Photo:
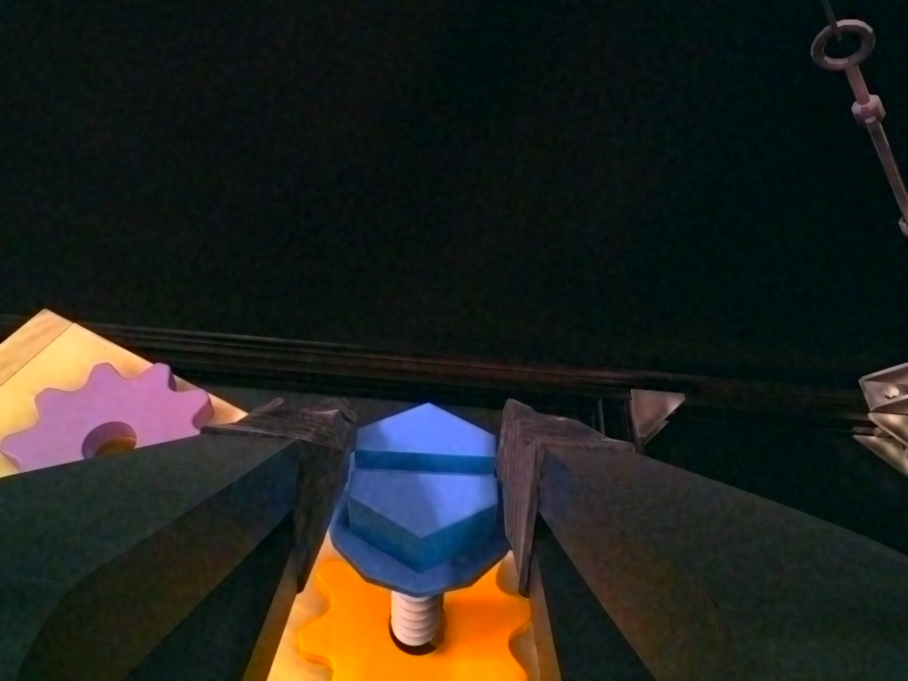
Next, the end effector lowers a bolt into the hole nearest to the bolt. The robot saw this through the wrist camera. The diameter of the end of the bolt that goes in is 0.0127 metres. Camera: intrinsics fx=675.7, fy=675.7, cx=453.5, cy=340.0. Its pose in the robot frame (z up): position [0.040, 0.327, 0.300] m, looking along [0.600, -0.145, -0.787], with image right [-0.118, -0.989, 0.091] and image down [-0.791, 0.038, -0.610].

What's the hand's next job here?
Swing the bolt's rear end 3° right and 9° closer to the camera, pivoting on its leading end. Then slide it straight in.

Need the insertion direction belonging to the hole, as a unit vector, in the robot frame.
[0.00, 0.00, -1.00]

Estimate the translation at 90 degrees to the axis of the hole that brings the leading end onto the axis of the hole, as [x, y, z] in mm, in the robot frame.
[0.3, -0.6, 0.0]

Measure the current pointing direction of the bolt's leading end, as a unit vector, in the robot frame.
[-0.16, -0.01, -0.99]

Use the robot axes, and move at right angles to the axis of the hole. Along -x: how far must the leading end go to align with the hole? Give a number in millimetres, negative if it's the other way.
-0.3
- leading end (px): (416, 620)
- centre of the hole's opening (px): (418, 623)
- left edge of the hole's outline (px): (389, 618)
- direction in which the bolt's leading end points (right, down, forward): [-0.06, 0.73, 0.68]
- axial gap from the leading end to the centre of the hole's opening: 3.7 mm
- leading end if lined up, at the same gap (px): (419, 619)
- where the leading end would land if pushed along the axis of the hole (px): (416, 625)
